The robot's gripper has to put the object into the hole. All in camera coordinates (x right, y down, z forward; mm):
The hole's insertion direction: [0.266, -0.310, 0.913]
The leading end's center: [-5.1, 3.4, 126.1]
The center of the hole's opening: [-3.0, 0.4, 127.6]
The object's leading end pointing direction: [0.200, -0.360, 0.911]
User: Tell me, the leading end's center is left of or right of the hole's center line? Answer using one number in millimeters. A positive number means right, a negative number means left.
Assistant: -1.4
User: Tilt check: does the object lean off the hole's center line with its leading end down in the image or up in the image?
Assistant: Up
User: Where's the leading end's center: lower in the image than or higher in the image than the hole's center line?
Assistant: Lower
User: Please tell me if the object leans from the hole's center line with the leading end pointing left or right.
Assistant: Left
